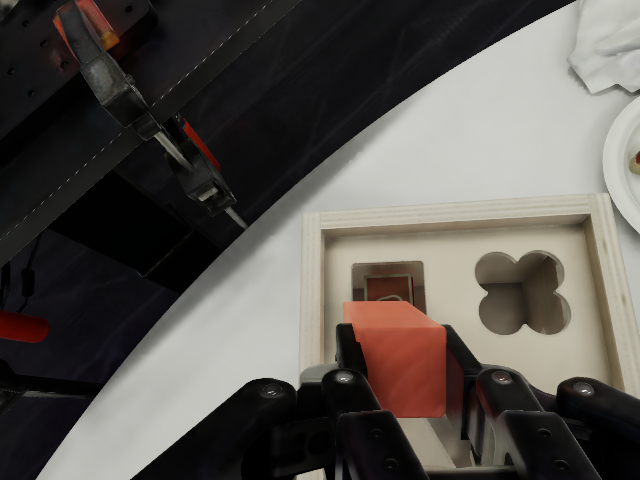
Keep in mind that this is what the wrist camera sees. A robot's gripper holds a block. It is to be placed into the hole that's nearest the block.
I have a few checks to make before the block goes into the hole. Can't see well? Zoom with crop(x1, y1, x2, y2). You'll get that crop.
crop(280, 190, 520, 430)
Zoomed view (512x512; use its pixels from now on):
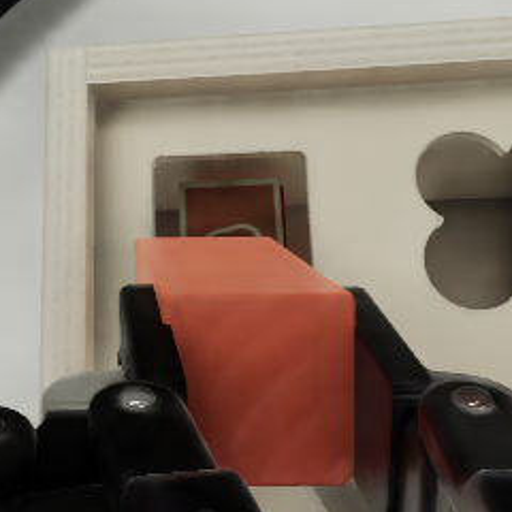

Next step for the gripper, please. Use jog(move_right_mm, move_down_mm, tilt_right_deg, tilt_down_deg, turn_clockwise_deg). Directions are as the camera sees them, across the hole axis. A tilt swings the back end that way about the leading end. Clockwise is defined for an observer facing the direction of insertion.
jog(6.0, -17.8, -10, -19, 0)

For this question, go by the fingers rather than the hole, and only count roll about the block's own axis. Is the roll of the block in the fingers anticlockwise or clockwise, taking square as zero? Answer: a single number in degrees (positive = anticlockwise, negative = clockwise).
+1
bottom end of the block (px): (204, 305)
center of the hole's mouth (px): (230, 229)
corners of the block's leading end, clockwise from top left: (134, 237), (271, 234), (273, 373), (136, 376)
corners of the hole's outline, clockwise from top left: (151, 157), (305, 150), (316, 307), (153, 310)
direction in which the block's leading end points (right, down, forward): [-0.02, -0.01, 1.00]
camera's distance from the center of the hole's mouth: 22.4 cm
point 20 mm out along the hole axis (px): (226, 209)
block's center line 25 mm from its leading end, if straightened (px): (195, 287)
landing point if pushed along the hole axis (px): (206, 311)
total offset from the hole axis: 18.8 mm
